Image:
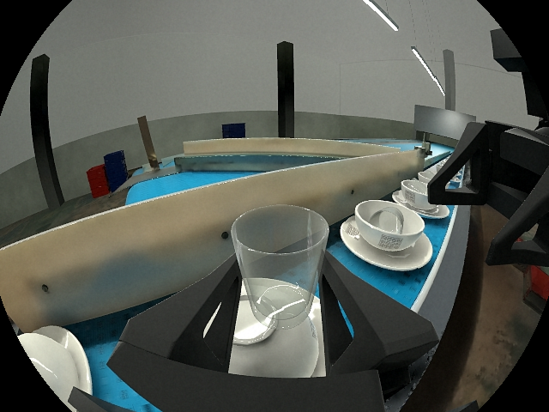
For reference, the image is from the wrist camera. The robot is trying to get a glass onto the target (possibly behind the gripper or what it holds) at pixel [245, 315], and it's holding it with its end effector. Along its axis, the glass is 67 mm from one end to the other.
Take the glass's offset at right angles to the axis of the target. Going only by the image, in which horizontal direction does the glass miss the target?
Rightward
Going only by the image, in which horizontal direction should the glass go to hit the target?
Leftward
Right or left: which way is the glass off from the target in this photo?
It's off to the right.
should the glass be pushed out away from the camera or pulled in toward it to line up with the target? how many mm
pulled in toward the camera, 3.4 mm
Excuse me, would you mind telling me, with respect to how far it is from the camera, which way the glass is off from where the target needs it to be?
Too far from the camera
